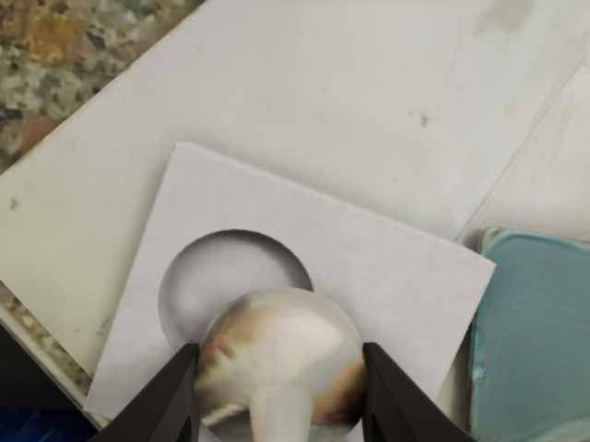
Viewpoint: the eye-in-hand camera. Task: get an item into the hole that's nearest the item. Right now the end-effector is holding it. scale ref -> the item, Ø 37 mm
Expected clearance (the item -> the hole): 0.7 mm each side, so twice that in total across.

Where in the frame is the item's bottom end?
[281, 354]
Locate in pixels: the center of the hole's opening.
[236, 306]
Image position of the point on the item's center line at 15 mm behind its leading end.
[281, 401]
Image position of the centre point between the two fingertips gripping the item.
[281, 363]
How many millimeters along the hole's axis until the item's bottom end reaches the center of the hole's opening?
6.8 mm
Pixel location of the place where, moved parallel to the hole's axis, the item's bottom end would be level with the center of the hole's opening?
[281, 342]
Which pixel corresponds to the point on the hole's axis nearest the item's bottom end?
[233, 316]
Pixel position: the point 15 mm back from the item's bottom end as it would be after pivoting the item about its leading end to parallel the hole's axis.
[280, 384]
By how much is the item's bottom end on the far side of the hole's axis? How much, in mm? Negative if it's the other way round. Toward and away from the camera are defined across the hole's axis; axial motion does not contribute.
7.3
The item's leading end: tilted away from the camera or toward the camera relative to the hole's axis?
Toward
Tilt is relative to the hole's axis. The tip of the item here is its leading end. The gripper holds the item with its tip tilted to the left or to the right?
The tip is tilted to the left.
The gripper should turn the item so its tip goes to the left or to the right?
So the tip goes to the right.
